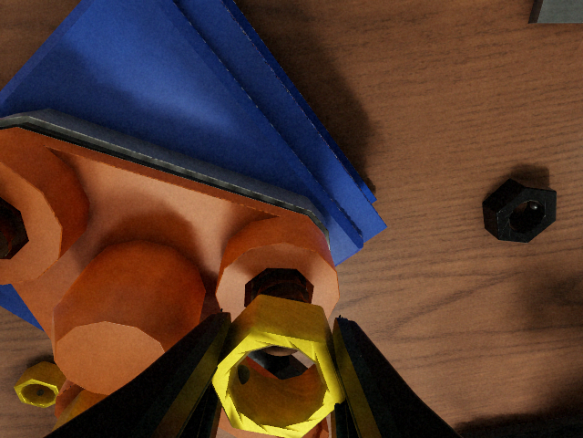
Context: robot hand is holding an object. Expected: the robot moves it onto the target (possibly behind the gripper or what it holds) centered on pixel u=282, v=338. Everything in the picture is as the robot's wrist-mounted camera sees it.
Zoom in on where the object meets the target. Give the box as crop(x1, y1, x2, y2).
crop(170, 220, 360, 410)
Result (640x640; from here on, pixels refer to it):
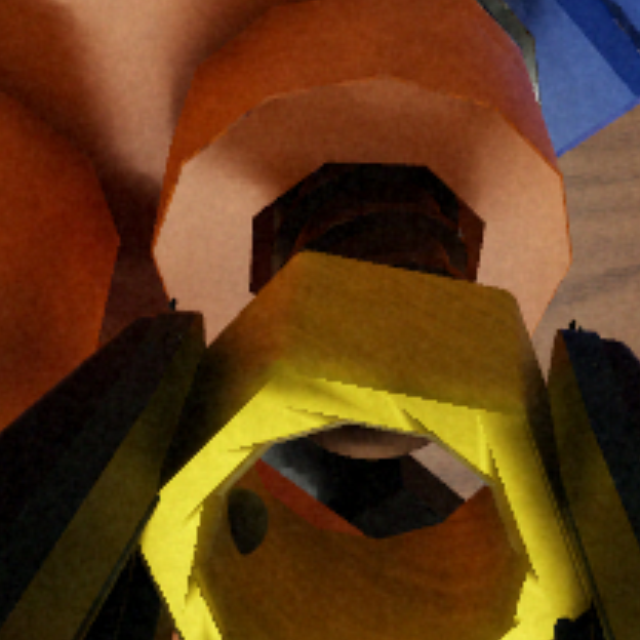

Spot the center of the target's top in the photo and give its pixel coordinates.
[378, 398]

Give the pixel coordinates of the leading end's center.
[372, 422]

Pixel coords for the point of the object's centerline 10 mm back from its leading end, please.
[364, 505]

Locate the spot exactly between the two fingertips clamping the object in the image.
[375, 387]

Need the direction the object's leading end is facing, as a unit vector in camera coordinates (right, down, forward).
[0.02, -0.27, 0.96]

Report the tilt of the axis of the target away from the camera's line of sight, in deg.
47

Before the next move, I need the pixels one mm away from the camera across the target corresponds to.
8.1

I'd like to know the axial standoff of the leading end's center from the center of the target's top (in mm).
4.7

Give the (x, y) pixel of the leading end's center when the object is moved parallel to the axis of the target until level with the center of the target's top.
[369, 379]

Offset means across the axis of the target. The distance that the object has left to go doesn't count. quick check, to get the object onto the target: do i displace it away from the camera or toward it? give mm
away from the camera, 2.4 mm

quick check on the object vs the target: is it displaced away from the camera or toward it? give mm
toward the camera, 2.4 mm

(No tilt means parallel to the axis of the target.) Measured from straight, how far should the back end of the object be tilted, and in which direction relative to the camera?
12°, away from the camera

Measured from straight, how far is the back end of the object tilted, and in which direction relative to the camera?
12°, toward the camera

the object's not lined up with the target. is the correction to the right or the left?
to the right

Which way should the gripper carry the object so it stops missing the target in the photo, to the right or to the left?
It should carry it to the right.

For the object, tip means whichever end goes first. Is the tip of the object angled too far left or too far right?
Too far right

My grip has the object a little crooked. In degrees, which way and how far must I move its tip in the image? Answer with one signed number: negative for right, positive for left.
6°
